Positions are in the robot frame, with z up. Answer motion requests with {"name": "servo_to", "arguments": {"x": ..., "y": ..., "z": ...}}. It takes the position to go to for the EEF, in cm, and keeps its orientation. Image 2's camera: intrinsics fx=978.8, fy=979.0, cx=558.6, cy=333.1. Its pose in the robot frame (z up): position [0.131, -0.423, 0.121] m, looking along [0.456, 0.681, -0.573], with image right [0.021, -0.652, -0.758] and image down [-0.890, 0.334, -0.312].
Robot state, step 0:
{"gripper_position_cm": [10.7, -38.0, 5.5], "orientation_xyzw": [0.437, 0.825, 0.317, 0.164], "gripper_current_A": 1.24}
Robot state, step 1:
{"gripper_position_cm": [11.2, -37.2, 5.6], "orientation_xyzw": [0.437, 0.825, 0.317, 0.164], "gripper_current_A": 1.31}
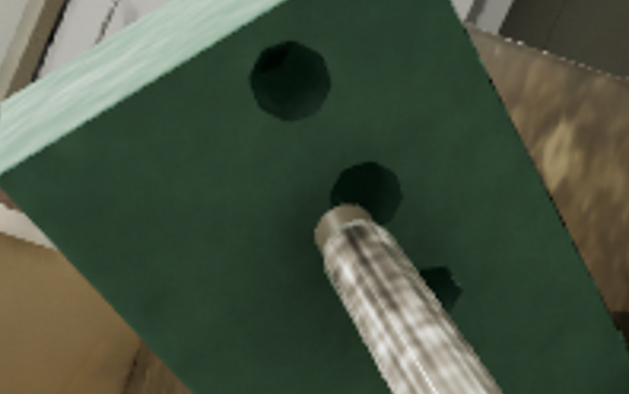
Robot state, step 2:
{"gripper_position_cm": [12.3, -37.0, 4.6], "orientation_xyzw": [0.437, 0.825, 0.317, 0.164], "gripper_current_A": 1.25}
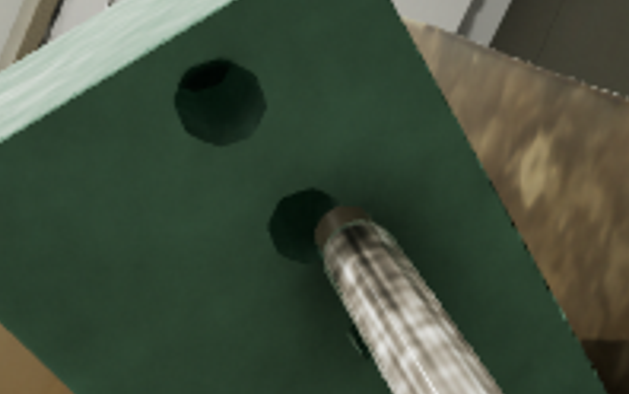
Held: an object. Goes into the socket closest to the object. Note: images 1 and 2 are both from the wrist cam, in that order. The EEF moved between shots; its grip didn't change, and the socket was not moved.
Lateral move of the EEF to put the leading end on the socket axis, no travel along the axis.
{"name": "servo_to", "arguments": {"x": 12.2, "y": -36.8, "z": 5.0}}

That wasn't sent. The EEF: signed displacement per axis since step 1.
[1.1, 0.2, -1.0]
